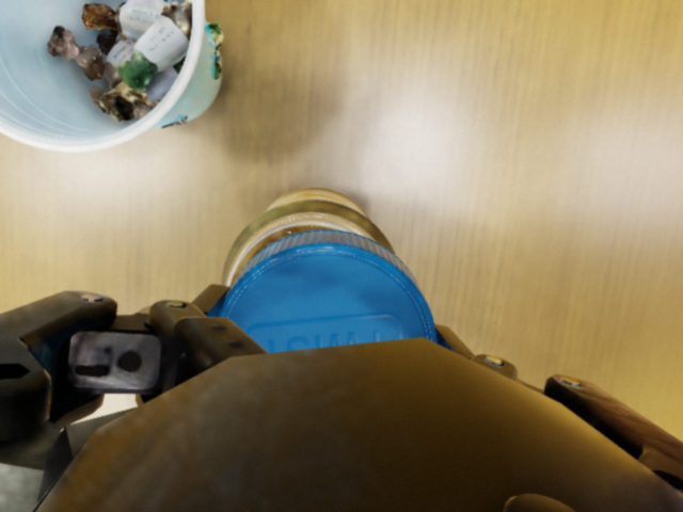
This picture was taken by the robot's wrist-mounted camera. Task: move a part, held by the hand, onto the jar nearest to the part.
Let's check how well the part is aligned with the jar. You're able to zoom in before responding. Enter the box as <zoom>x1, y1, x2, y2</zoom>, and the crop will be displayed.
<zoom>150, 130, 530, 510</zoom>
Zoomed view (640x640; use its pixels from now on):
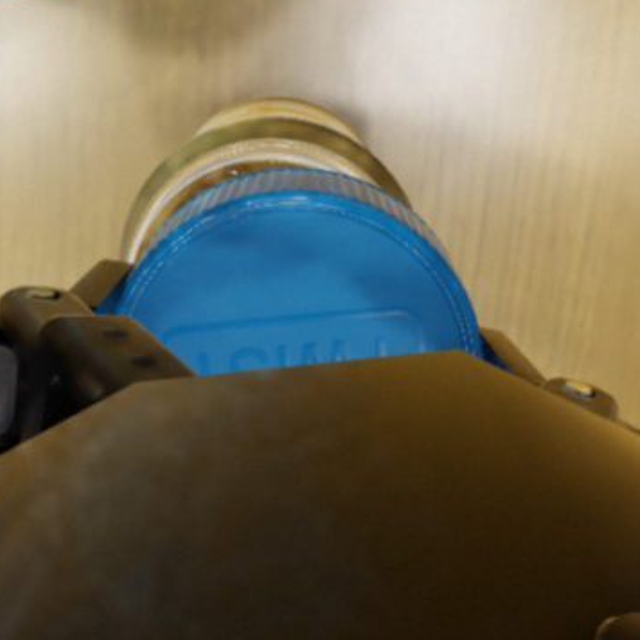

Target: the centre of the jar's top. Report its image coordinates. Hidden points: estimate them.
(270, 297)

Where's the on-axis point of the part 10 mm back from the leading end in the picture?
(294, 356)

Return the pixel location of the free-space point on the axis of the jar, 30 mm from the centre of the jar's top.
(267, 343)

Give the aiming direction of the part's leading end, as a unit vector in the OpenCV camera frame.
[-0.02, -0.24, 0.97]

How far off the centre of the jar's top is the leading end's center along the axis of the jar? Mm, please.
9.7 mm

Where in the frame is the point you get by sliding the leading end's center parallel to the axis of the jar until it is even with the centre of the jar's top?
(295, 322)

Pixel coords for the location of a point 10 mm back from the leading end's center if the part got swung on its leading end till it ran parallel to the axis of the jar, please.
(296, 354)

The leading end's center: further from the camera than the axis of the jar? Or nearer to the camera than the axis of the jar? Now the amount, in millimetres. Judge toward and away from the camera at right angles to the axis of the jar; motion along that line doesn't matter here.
Further, 5.7 mm

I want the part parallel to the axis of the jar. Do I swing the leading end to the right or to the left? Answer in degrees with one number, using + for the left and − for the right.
+1

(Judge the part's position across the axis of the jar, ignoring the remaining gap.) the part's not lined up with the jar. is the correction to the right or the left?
to the left

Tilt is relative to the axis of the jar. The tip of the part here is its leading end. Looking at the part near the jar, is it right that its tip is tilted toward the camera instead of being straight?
Yes

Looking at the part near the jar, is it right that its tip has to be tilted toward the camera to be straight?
No
